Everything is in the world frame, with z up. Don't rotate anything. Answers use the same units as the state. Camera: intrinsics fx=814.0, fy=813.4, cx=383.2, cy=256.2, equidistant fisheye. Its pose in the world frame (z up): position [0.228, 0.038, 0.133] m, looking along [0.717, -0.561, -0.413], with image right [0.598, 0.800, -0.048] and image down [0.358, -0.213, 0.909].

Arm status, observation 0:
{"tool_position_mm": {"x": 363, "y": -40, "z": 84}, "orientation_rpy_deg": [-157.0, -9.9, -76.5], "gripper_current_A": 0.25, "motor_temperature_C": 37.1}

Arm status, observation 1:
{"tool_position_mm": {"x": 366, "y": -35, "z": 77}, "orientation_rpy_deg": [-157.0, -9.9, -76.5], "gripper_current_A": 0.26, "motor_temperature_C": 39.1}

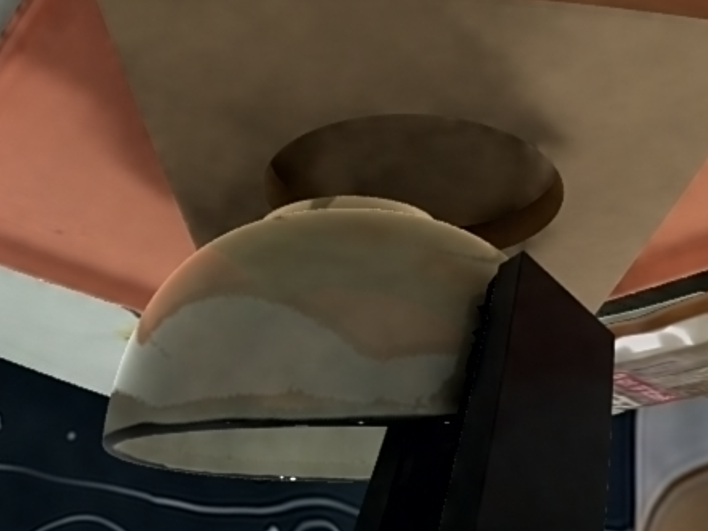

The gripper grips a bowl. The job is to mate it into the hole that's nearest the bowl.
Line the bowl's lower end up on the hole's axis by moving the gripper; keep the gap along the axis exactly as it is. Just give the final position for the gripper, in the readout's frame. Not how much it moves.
{"x": 371, "y": -19, "z": 77}
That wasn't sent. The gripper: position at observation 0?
{"x": 363, "y": -40, "z": 84}
